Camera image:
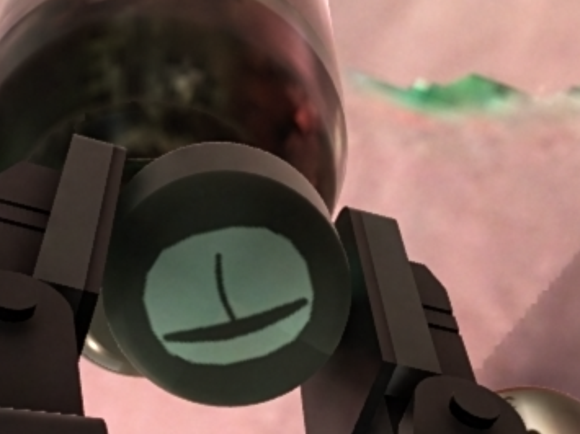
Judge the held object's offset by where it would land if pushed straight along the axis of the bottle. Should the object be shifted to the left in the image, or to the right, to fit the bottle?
It should be shifted to the left.

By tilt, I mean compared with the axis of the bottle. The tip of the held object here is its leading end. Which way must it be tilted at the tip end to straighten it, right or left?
right

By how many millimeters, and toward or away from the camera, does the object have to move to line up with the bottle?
15 mm away from the camera.

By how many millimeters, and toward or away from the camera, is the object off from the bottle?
15 mm toward the camera.

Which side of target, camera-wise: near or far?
Near.

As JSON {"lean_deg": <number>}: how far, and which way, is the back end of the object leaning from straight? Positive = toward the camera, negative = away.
{"lean_deg": 11}

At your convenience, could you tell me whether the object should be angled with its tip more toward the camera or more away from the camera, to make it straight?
Toward
